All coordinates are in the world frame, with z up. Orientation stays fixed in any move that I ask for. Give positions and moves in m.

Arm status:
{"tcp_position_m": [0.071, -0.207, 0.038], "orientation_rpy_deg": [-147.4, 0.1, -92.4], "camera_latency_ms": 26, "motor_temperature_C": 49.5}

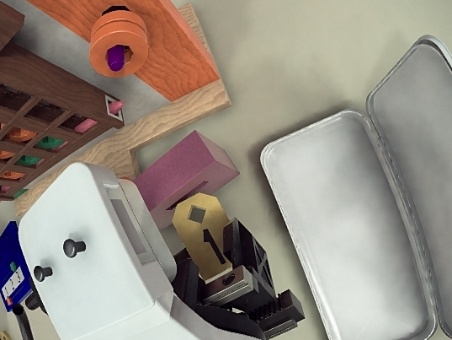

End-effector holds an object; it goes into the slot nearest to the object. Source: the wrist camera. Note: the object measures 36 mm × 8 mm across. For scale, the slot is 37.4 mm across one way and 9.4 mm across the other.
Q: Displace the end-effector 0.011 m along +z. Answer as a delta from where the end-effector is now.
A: [0.000, 0.000, 0.011]
